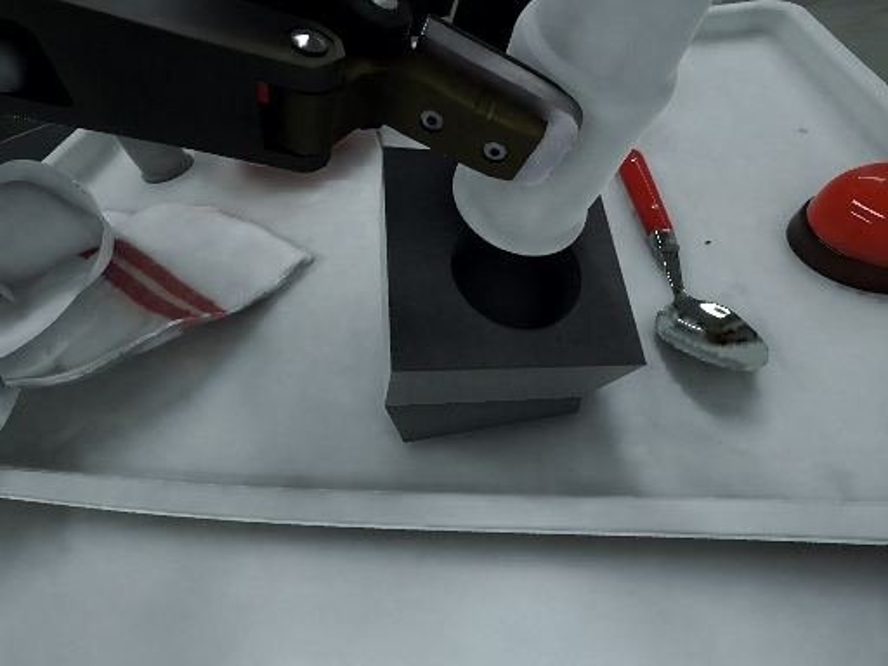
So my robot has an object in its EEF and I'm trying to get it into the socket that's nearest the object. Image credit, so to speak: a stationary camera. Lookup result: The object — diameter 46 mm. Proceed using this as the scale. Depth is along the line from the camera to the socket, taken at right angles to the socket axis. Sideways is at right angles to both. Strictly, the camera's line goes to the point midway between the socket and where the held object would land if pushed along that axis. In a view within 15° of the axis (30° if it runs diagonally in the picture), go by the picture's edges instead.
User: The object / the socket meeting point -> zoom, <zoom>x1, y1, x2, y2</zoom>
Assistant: <zoom>250, 0, 720, 470</zoom>
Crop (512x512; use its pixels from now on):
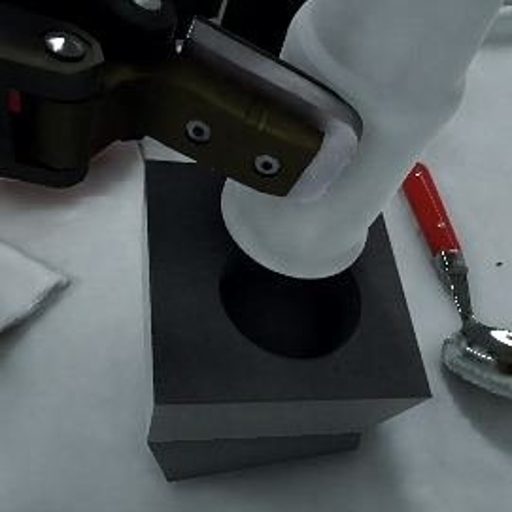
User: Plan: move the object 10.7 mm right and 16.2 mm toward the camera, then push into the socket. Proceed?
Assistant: Yes. It's already straight, so go ahead.
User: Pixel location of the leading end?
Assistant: (294, 214)
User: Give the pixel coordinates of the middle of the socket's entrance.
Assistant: (291, 290)
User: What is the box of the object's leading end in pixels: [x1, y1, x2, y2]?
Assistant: [221, 156, 364, 278]
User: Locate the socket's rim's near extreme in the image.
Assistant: (260, 348)
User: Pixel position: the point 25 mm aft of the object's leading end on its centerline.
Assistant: (330, 147)
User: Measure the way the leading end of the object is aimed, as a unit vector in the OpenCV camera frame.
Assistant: [-0.20, 0.38, 0.90]
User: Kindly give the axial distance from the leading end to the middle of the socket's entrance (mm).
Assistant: 12.4 mm
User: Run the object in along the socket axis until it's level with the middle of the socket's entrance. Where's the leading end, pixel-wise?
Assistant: (282, 239)
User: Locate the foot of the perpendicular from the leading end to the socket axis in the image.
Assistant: (305, 268)
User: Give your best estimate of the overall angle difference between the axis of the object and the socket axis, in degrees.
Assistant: 2°
